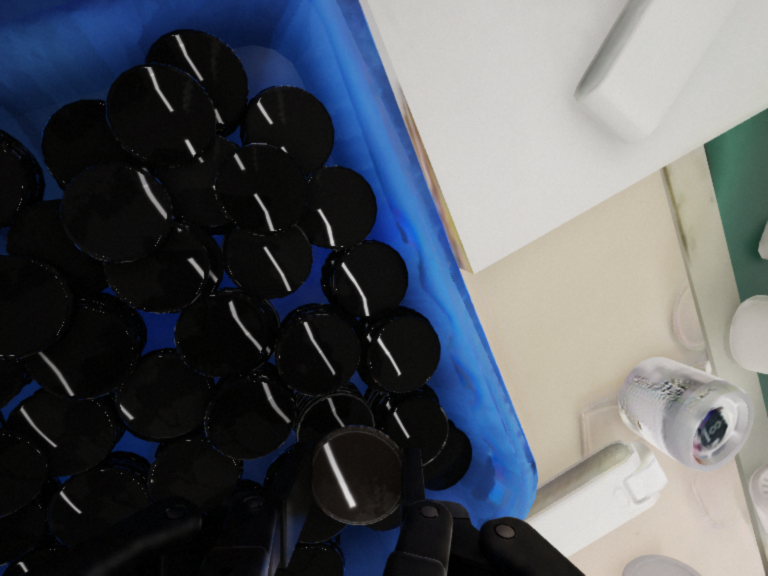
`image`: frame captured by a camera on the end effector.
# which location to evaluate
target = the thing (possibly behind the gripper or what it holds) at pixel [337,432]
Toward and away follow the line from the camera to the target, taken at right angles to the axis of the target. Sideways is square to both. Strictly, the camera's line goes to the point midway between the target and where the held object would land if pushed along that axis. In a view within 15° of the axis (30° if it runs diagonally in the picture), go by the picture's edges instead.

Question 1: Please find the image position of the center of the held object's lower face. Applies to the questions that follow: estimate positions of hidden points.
(357, 472)
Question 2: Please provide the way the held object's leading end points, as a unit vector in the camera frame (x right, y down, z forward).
[0.06, -0.05, 1.00]
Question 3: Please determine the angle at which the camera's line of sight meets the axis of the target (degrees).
30
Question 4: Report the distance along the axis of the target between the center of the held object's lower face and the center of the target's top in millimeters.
35.2 mm
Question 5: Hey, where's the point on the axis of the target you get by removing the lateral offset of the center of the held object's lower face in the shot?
(358, 476)
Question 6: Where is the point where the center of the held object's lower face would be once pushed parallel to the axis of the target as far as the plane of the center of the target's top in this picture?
(337, 429)
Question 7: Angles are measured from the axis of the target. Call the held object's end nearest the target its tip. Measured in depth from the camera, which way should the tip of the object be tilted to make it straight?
Toward the camera
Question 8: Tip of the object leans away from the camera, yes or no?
Yes
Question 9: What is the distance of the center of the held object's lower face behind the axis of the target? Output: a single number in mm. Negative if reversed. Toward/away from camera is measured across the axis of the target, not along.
-1.6
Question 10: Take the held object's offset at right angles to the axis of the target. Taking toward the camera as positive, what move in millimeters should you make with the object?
-1.6 mm
